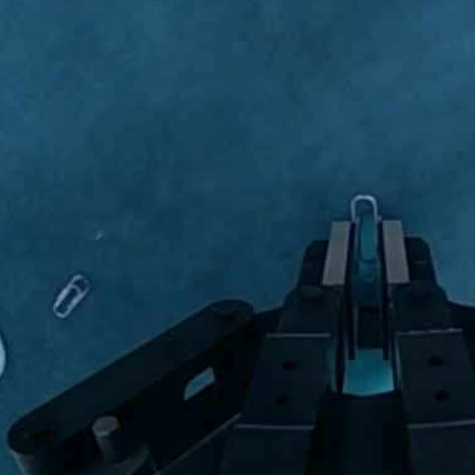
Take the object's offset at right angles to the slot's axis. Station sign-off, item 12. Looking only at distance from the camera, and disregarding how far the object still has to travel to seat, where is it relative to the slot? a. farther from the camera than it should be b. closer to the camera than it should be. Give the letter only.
a

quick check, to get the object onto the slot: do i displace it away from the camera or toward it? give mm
toward the camera, 10.1 mm

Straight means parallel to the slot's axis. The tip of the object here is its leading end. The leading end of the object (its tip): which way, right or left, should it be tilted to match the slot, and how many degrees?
Left, 4.2°

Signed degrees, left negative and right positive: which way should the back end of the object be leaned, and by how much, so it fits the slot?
+4.2°

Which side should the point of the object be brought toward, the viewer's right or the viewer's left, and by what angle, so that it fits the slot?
The viewer's left, 4.2°

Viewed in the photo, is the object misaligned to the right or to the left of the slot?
Left

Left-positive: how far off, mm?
0.7 mm

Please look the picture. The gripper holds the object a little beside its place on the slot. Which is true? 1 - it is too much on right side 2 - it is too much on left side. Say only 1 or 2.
2
